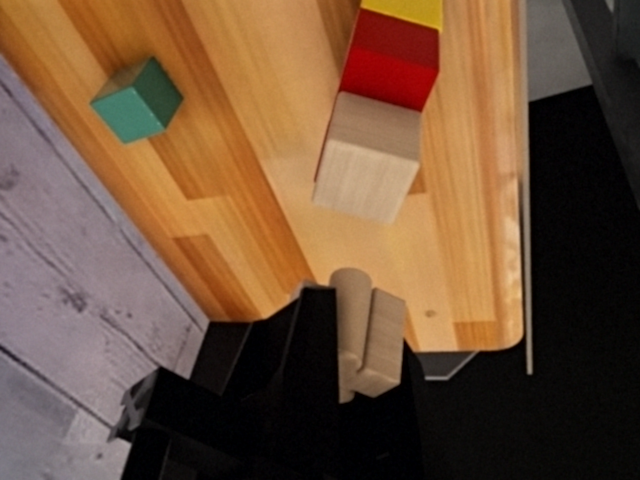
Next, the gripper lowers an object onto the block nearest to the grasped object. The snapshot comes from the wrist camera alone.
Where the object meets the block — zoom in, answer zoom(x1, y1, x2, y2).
zoom(180, 80, 470, 370)
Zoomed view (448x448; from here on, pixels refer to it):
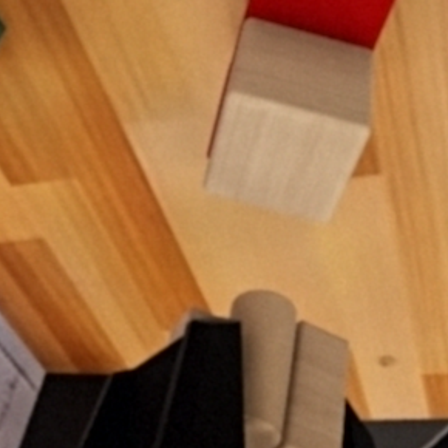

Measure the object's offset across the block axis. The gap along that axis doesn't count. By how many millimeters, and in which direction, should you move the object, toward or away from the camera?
13.1 mm toward the camera

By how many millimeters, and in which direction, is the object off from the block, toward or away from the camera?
13.1 mm away from the camera

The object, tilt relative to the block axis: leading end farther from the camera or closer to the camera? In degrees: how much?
Closer, 2 deg

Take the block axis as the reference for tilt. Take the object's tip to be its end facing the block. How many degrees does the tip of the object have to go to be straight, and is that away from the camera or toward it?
2°, away from the camera

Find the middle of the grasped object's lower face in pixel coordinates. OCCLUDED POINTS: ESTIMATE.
(258, 334)

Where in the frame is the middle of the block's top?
(281, 165)

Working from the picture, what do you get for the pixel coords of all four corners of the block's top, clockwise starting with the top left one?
(227, 94), (372, 131), (328, 227), (200, 195)

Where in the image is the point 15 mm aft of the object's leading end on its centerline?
(247, 403)

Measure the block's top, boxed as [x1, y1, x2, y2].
[200, 94, 372, 227]

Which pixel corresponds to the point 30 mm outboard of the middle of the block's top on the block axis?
(265, 275)

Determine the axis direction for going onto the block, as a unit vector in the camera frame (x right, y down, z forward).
[0.15, -0.74, 0.66]

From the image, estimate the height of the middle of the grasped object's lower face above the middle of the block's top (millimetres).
34.0 mm

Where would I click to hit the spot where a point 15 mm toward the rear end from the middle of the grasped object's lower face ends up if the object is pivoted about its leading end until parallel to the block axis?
(249, 402)

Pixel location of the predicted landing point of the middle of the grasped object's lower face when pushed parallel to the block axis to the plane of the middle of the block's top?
(276, 209)
